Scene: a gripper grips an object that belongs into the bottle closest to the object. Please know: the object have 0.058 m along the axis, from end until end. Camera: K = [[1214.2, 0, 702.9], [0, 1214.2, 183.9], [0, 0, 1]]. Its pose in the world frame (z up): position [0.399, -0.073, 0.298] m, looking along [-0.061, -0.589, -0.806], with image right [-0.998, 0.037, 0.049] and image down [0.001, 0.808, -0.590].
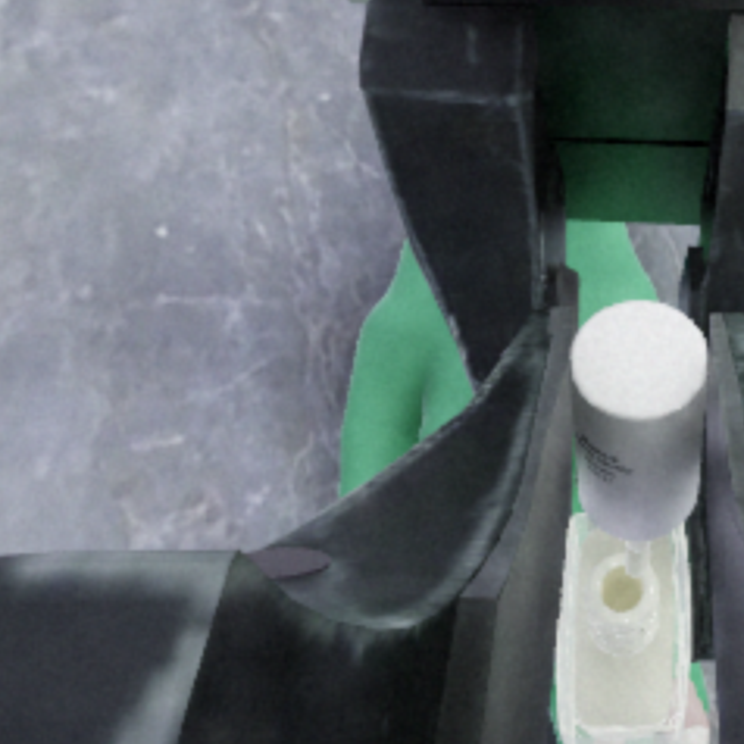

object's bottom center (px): (637, 570)
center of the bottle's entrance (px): (622, 587)
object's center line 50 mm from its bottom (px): (639, 393)
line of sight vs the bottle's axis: 18°
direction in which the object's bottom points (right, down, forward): [-0.04, 0.65, 0.76]
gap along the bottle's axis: 7.9 mm
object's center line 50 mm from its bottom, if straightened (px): (640, 422)
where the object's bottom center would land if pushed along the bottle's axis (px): (637, 587)
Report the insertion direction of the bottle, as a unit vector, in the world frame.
[0.00, 0.00, -1.00]
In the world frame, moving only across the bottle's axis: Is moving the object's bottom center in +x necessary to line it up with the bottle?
yes
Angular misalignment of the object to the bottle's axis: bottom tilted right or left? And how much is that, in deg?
0°
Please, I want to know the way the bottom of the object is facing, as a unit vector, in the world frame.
[0.00, 0.07, -1.00]
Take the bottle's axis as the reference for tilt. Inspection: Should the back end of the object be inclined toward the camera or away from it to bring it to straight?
The back end should be inclined 4° toward the camera.
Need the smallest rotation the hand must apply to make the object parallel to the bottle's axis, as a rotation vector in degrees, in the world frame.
[-4, 0, 0]
